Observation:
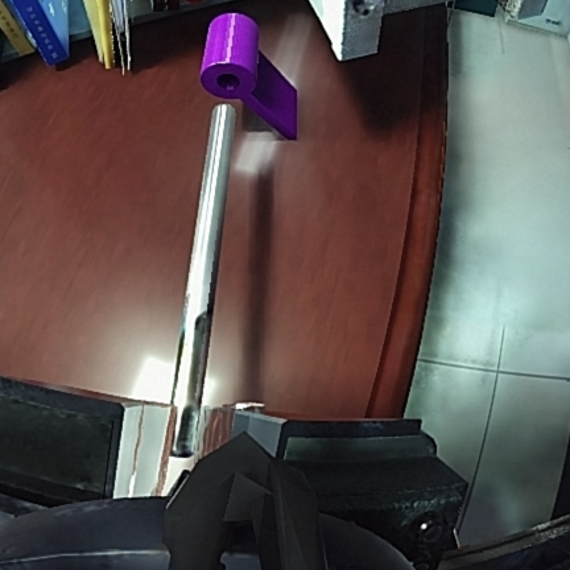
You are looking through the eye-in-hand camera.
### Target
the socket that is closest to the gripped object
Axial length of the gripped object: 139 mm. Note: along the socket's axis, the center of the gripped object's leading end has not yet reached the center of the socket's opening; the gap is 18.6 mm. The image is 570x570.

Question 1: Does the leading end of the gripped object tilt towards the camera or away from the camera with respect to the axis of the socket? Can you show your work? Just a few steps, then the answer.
If it were straight, the gripped object would be seen about 53° from end-on
It's seen about 51° from end-on
Its tail end leans 53 - 51 = 2° towards the camera, so its leading end points away from the camera
Answer: away
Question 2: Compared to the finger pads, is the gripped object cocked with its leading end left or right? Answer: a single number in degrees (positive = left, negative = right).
0
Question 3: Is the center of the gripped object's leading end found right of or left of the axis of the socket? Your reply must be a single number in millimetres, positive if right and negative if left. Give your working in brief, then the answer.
Leading end at [224, 108], socket at [228, 81]
Gap along the axis ≈ 18.6 mm
Pushed straight in, it lands at [228, 76]
Its miss has a component of 0.0 px right
Scale that way ≈ 2.18 px/mm
Offset = 0.0 / 2.18 = 0.0 mm
Answer: 0.0
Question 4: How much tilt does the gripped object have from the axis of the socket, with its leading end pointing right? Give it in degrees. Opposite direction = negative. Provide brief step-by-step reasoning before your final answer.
Leading end at [224, 108]
50 mm back along its center line: [211, 212]
If it were straight, that would be at [210, 213]
The difference has a component of 0.7 px right
At about 2.68 px/mm, that's 0.7 / 2.68 = 0.3 mm
Its tail end leans asin(0.3 / 50) = 0° that way
Answer: 0
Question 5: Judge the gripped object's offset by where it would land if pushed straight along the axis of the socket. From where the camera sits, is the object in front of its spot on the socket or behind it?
in front
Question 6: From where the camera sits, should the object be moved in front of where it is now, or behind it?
behind
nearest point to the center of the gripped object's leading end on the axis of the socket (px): [224, 113]
